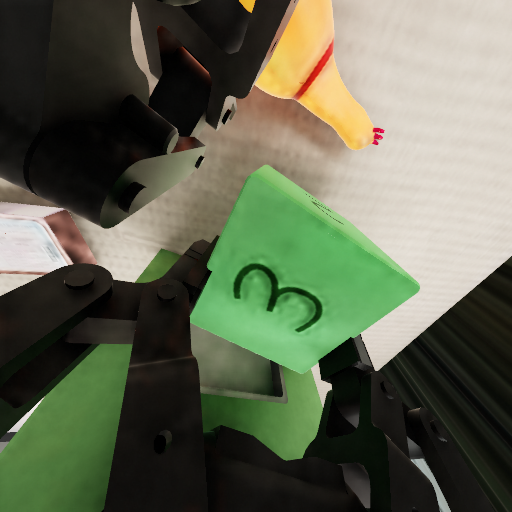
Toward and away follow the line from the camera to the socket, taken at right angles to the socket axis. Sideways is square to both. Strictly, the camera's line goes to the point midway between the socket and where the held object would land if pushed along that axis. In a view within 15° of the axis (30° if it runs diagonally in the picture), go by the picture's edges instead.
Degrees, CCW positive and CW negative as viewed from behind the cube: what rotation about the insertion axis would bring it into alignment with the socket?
9.8°
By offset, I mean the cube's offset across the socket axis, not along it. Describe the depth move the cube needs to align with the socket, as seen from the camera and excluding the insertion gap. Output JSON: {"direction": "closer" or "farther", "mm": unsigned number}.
{"direction": "closer", "mm": 6}
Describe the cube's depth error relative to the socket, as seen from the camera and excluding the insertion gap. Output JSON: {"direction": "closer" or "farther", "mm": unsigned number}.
{"direction": "farther", "mm": 6}
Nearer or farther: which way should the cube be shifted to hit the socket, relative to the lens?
Nearer
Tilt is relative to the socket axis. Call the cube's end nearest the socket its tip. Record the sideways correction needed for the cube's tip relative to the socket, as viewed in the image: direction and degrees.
Right, 4.2°
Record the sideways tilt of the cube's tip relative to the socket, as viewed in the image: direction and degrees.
Left, 4.2°
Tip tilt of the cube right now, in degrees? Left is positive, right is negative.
+4.2°
